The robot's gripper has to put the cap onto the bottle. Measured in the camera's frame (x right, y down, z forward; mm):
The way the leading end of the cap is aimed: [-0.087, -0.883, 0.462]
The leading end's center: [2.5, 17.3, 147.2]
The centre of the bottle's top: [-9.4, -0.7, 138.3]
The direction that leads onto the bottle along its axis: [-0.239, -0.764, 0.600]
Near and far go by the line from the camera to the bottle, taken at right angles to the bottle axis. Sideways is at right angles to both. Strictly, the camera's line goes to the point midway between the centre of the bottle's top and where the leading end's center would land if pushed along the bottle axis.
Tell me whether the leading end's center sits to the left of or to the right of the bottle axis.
Right

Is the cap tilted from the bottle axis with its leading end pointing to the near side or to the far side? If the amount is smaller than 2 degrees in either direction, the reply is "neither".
Near side

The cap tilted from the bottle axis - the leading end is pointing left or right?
Right

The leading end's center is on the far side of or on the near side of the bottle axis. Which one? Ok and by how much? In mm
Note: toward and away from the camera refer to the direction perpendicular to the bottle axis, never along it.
19 mm to the far side
